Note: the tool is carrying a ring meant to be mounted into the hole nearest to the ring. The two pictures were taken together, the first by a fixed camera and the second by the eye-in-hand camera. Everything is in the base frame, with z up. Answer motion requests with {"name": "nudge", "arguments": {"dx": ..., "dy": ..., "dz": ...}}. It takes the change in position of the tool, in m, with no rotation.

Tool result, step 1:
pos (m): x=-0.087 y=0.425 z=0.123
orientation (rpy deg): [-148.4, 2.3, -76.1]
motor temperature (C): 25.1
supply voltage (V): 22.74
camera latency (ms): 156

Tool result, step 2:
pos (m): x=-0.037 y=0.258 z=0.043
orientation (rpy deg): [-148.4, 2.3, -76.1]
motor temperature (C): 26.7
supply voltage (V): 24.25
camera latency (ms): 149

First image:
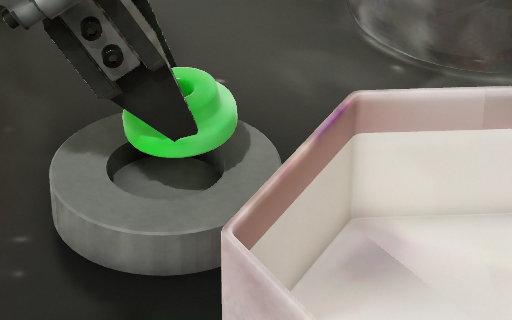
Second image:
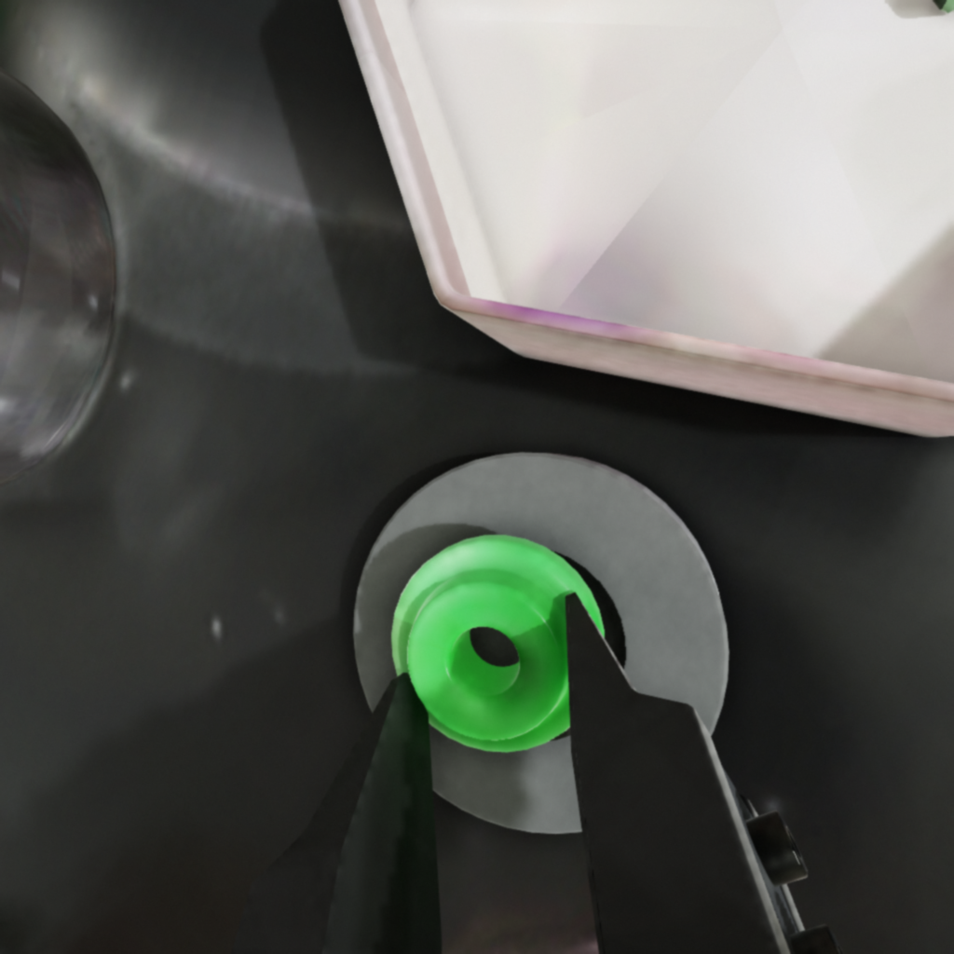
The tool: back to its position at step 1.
{"name": "nudge", "arguments": {"dx": -0.050, "dy": 0.167, "dz": 0.080}}

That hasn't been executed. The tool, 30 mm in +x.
{"name": "nudge", "arguments": {"dx": 0.030, "dy": 0.000, "dz": 0.000}}

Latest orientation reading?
[-148.4, 2.3, -76.1]
